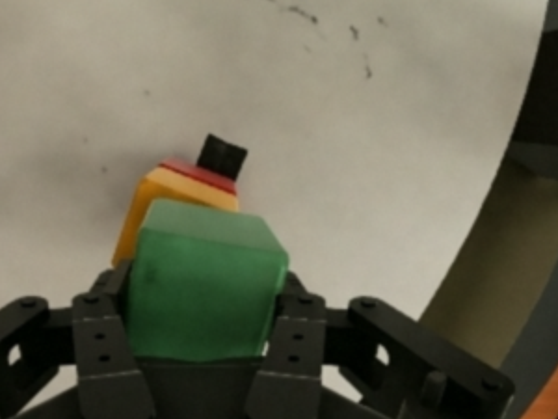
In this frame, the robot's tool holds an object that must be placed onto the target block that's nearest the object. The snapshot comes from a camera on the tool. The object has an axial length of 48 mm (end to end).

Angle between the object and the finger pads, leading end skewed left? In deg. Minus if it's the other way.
1
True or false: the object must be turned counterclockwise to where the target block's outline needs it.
False
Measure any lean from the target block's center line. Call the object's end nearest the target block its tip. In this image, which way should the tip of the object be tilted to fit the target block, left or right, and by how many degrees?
Right, 5 degrees
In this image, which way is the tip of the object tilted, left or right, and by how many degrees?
Left, 5 degrees
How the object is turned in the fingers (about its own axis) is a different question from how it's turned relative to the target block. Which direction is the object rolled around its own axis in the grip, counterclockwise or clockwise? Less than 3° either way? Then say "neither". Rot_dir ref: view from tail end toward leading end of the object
Clockwise
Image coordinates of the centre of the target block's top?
[171, 245]
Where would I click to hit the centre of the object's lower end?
[199, 259]
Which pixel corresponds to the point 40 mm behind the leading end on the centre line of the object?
[201, 302]
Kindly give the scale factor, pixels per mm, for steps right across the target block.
2.2
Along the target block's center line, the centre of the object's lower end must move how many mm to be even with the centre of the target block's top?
7.5 mm
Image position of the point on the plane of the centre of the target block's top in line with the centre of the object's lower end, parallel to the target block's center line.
[200, 253]
